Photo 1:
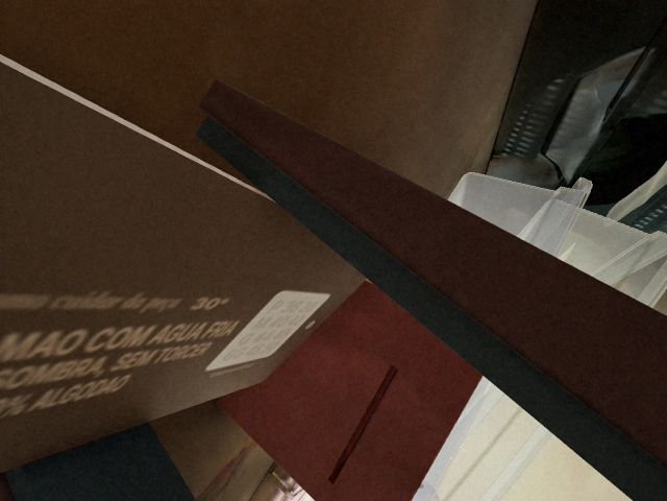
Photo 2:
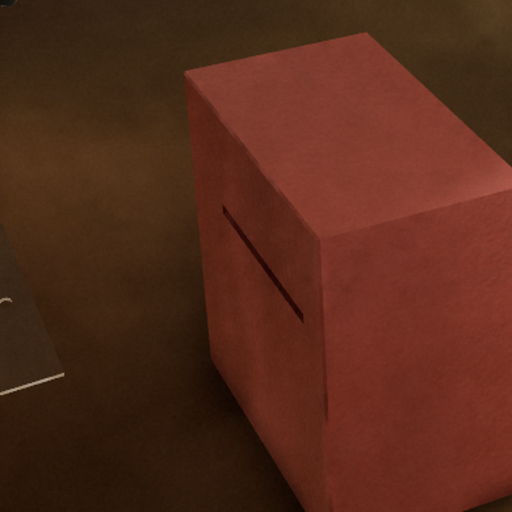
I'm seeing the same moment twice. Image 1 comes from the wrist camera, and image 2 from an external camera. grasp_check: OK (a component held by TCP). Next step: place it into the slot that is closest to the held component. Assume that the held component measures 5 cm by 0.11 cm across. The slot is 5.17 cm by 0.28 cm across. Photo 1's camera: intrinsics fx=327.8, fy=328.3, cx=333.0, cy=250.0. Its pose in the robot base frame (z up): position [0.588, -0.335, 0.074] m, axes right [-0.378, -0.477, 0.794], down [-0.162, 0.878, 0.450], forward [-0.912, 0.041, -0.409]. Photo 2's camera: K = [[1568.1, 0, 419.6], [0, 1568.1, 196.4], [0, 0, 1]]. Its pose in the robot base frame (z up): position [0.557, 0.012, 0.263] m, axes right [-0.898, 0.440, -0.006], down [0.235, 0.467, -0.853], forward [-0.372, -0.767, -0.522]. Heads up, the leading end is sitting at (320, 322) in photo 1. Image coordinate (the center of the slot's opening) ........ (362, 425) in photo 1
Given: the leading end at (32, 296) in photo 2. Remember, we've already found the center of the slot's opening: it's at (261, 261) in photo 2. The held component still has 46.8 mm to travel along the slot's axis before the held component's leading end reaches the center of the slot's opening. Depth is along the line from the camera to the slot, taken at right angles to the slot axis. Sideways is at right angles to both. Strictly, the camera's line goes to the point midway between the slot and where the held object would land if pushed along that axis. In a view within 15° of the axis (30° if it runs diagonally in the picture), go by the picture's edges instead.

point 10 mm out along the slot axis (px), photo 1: (353, 434)
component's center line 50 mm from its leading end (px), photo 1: (158, 338)
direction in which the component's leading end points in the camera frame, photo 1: [0.40, 0.15, 0.90]
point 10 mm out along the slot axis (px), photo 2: (220, 272)
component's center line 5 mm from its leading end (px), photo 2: (11, 302)
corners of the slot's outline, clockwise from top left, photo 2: (222, 203), (303, 314), (304, 325), (223, 213)
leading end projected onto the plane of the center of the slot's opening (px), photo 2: (213, 249)
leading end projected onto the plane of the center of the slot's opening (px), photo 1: (368, 317)

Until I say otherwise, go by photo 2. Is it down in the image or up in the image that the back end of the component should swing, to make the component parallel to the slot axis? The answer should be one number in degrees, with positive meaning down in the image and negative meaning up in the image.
-1

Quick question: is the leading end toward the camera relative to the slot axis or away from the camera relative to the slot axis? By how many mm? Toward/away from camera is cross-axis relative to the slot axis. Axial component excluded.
away, 40 mm

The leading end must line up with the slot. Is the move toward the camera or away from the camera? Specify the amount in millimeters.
toward, 40 mm

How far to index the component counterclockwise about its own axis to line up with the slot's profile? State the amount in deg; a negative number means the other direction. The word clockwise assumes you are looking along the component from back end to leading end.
17
